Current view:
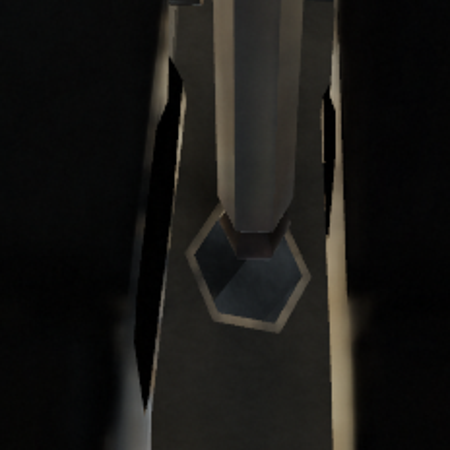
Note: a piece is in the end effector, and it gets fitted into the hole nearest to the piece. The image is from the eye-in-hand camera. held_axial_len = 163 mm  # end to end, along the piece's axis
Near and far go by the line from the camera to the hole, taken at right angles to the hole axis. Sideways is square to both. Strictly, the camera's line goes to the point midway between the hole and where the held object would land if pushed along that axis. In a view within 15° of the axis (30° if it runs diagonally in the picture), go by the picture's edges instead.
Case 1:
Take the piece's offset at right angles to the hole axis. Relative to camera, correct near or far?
Near

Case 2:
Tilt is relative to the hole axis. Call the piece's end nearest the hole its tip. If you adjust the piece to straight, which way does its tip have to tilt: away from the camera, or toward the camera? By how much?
Toward the camera, 13 degrees

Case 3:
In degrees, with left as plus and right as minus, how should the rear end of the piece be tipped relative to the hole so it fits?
-15°
